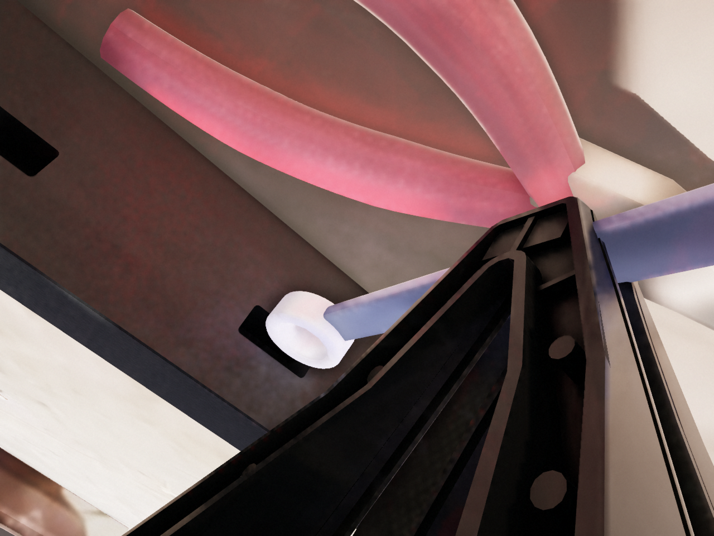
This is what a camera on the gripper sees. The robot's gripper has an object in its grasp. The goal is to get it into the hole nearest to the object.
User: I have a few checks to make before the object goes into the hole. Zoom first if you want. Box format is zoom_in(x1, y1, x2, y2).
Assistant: zoom_in(200, 210, 440, 450)
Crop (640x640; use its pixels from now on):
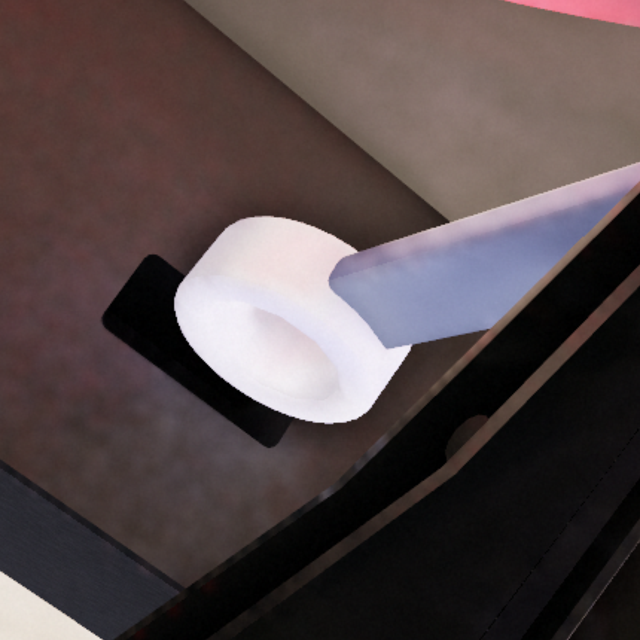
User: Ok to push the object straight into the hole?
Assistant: Not yet. Swing the object's tail end 3.9° up in the image and 4.4° towards the camera, pivoting on its leading end. Roll it 2.2° counterclockwise, as seen from its tail end. Then guide it straight in.
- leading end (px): (232, 339)
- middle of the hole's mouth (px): (211, 351)
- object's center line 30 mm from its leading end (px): (471, 276)
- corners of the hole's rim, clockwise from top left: (147, 247), (317, 377), (275, 454), (98, 323)
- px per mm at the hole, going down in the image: 12.1
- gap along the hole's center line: 3.8 mm
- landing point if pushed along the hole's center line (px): (211, 347)
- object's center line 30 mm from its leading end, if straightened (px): (436, 258)
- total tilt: 5.8°
